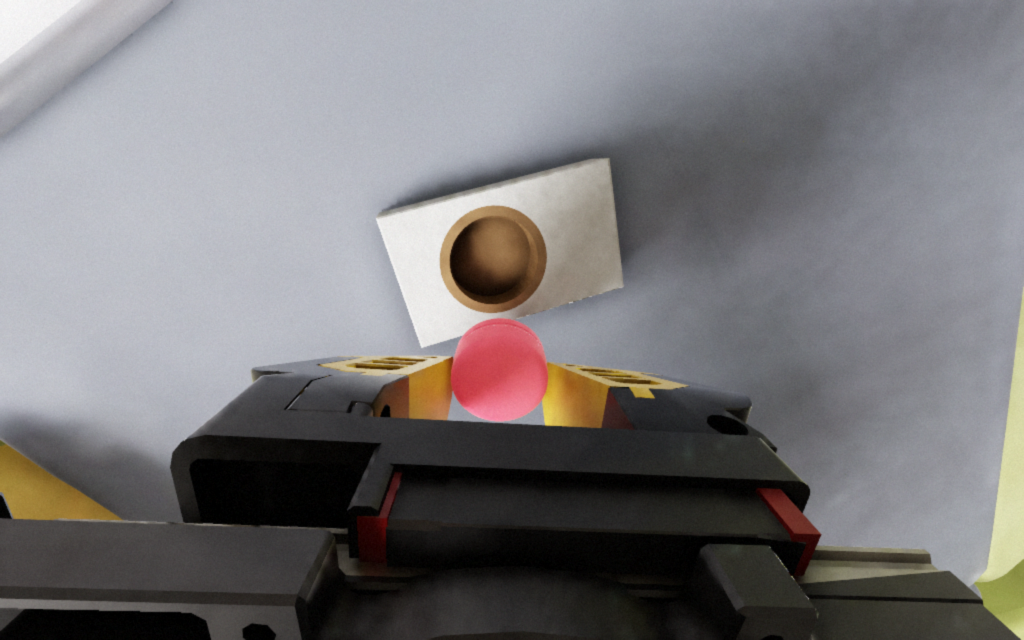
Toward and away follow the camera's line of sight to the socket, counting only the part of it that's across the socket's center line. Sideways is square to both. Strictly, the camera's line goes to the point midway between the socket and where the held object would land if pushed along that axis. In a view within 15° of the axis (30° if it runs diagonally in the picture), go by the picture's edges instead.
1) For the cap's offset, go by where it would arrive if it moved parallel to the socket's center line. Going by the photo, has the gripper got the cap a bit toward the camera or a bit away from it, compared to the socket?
A bit away from the camera, 26 mm.
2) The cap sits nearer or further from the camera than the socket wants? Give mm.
Further, 26 mm.
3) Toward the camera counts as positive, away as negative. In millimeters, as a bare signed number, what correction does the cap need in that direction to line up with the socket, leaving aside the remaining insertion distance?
26
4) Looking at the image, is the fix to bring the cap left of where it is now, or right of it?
The fix is to bring it right.
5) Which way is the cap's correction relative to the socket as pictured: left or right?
Right
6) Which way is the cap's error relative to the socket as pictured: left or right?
Left
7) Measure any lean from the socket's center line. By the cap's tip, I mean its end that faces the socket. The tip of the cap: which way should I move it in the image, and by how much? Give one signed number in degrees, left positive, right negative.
12°
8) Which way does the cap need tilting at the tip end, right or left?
Left
